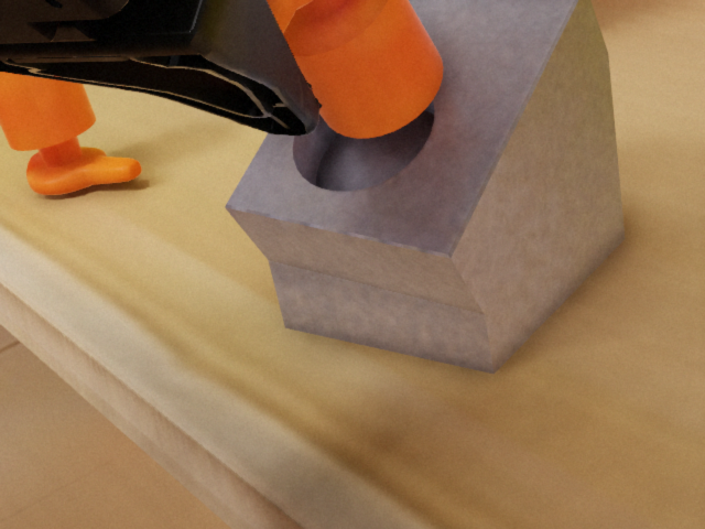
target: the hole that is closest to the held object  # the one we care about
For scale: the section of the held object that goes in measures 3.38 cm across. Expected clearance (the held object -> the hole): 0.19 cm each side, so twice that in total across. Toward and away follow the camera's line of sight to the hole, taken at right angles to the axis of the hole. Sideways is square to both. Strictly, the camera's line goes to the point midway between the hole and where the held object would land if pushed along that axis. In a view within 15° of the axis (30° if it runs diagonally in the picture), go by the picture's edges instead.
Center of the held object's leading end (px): (380, 85)
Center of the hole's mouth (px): (362, 129)
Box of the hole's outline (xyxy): [293, 71, 434, 191]
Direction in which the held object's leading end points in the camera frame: [0.38, 0.52, 0.76]
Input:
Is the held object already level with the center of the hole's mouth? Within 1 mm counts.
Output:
Yes
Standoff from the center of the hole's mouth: 0.03 cm
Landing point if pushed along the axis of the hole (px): (380, 86)
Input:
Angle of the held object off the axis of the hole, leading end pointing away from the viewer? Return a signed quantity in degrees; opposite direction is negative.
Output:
0
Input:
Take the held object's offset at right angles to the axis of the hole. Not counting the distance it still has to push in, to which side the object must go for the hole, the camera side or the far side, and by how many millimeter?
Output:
To the camera side, 9.9 mm.
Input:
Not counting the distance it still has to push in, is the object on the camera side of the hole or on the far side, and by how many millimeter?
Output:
On the far side, 9.9 mm.
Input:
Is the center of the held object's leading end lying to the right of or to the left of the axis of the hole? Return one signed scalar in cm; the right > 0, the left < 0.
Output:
0.95
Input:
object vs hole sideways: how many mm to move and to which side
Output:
9.5 mm, left
